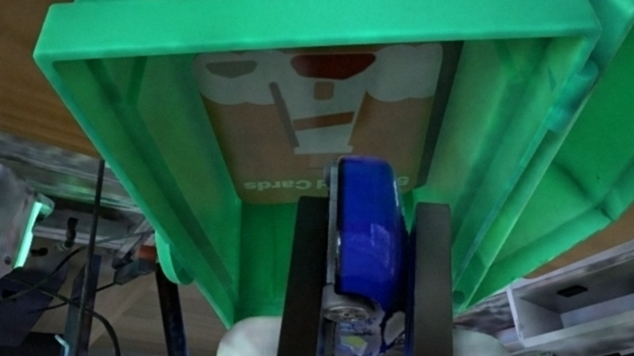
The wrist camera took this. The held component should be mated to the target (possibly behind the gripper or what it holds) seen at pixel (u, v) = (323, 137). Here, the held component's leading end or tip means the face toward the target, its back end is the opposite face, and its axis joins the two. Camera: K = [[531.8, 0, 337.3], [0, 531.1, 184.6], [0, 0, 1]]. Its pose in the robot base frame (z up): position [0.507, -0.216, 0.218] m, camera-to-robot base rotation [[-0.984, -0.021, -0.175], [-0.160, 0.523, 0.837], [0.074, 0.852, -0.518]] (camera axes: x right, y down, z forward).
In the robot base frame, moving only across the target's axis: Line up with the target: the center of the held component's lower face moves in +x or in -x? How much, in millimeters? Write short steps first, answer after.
Move right ≈ -6.2 mm, along [-0.98, -0.21, 0.00]
Move away from the camera ≈ -2.8 mm, along [-0.21, 0.98, 0.00]
x: -6.2 × -0.98 + -2.8 × -0.21 = 6.7 mm
Answer: 6.7 mm +x

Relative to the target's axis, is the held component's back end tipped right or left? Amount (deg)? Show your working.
Leading end at (353, 215)
30 mm back along its center line: (351, 330)
If it were straight, that would be at (364, 329)
The difference has a component of 13.1 px left
At about 4.34 px/mm, that's 13.1 / 4.34 = 3.0 mm
Its back end leans asin(3.0 / 30) = 6° that way, so its leading end points right
Answer: 6° left

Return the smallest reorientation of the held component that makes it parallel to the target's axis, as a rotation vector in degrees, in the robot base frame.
[1, -6, 0]

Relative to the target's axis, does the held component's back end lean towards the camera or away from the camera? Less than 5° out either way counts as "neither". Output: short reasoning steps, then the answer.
If it were straight, the held component would be seen about 62° from end-on
It's seen about 62° from end-on
Its back end leans 62 - 62 = 0°
Answer: neither

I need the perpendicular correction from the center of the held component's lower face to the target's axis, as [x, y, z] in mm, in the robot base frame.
[6.7, -1.5, 0.0]

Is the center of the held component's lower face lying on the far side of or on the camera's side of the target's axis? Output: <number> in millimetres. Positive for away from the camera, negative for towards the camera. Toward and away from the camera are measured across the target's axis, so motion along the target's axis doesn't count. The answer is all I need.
+2.8

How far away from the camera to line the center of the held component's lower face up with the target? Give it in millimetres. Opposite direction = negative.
-2.8
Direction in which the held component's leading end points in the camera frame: [0.03, -0.85, 0.52]
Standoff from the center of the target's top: 23.7 mm
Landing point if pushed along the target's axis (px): (345, 141)
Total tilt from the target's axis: 6°
